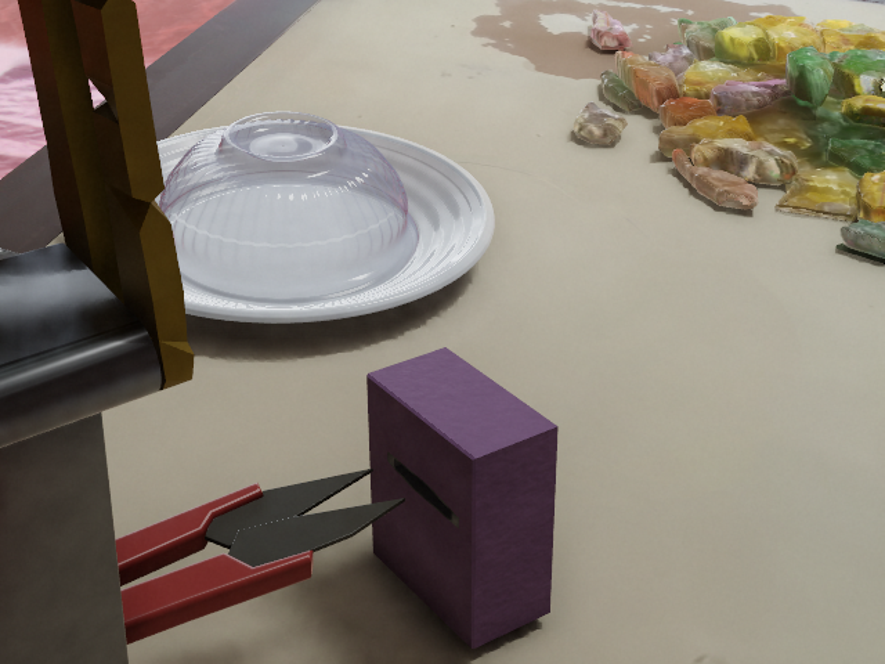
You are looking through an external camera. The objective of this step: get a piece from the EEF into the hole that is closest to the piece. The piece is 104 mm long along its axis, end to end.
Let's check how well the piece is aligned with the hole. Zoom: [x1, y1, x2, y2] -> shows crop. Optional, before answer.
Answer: [30, 234, 460, 664]
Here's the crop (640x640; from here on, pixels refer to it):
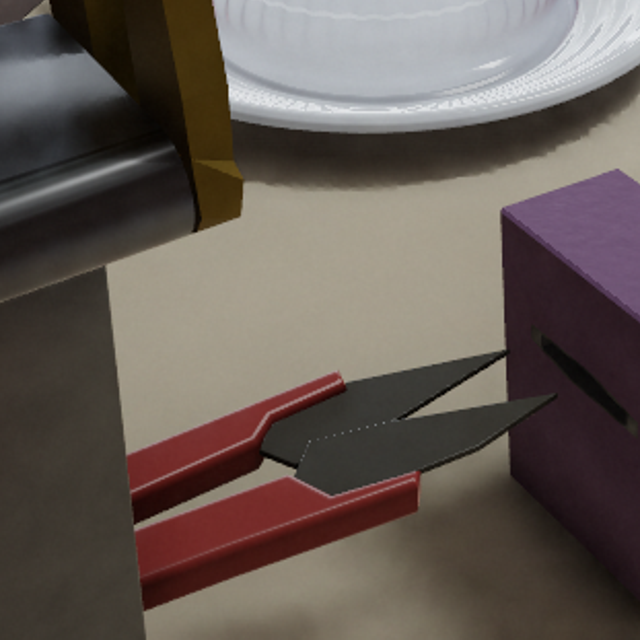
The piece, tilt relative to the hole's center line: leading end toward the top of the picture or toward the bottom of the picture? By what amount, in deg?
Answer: 0°
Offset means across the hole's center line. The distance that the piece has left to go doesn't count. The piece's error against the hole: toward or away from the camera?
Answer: Toward
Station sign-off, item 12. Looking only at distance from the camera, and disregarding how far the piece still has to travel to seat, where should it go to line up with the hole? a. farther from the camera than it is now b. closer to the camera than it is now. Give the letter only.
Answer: a
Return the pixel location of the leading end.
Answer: [533, 373]
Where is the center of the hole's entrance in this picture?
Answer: [582, 378]
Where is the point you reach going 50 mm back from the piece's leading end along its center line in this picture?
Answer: [176, 507]
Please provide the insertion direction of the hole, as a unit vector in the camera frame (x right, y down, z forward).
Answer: [0.83, -0.27, 0.49]
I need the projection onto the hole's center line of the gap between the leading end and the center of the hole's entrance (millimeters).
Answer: 8 mm
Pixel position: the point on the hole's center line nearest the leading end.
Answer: [531, 398]
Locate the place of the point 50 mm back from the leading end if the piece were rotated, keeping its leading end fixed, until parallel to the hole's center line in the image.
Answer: [178, 510]
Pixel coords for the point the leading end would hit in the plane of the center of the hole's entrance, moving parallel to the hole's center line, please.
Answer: [585, 353]
